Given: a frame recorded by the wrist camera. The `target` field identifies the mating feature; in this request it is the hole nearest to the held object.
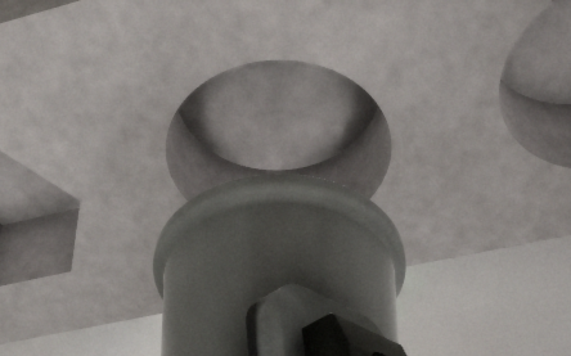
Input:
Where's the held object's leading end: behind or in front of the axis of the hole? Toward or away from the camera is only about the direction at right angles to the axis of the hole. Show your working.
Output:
Leading end at [278, 262], hole at [277, 155]
Gap along the axis ≈ 42.1 mm
Pushed straight in, it lands at [277, 119]
Its miss has a component of 36.3 px toward the viewer
Scale that way ≈ 3.66 px/mm
Offset = 36.3 / 3.66 = 9.9 mm
Answer: In front
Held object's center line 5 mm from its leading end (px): [278, 282]
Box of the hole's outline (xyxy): [166, 60, 391, 235]
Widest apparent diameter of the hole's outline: 226 px
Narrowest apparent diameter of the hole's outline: 175 px
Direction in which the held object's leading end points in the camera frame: [0.04, -0.72, 0.69]
